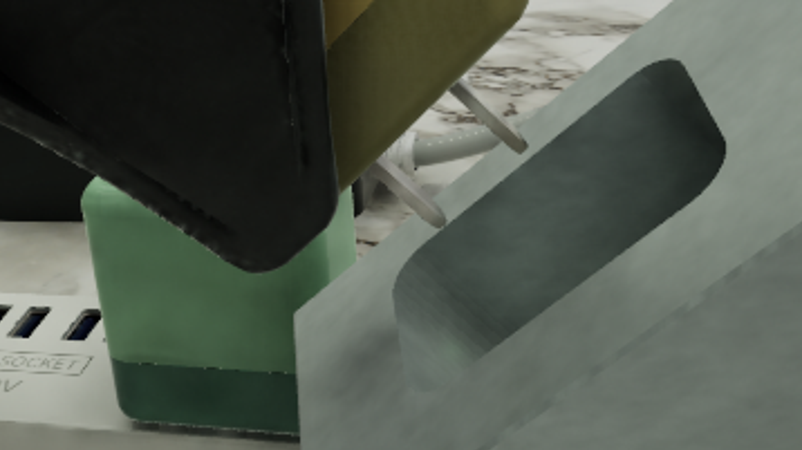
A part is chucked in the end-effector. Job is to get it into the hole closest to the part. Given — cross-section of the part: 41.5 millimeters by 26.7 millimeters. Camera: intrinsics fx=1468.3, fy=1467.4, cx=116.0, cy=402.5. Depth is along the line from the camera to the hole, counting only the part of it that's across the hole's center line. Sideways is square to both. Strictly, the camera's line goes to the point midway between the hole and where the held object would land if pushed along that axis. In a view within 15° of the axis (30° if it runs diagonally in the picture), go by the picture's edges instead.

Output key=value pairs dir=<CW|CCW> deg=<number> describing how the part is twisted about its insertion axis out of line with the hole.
dir=CCW deg=7
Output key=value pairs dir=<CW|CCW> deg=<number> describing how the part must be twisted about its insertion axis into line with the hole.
dir=CW deg=7
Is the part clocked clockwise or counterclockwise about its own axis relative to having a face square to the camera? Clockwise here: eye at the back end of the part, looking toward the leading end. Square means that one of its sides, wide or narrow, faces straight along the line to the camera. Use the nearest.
Clockwise
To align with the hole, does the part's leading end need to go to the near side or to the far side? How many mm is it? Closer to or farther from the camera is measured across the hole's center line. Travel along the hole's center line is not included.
2.7 mm to the near side
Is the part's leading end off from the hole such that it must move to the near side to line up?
Yes
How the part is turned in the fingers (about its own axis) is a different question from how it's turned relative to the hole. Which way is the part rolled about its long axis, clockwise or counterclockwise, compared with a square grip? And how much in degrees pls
8° counterclockwise
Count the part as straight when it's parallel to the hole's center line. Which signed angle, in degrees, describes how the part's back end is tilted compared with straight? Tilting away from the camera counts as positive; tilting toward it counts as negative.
+2°
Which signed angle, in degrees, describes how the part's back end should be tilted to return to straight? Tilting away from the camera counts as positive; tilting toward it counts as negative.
-2°
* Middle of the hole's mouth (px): (541, 225)
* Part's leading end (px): (481, 184)
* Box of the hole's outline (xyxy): [388, 43, 739, 410]
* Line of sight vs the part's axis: 65°
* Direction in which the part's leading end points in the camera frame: [0.76, 0.56, 0.34]
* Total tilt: 2°
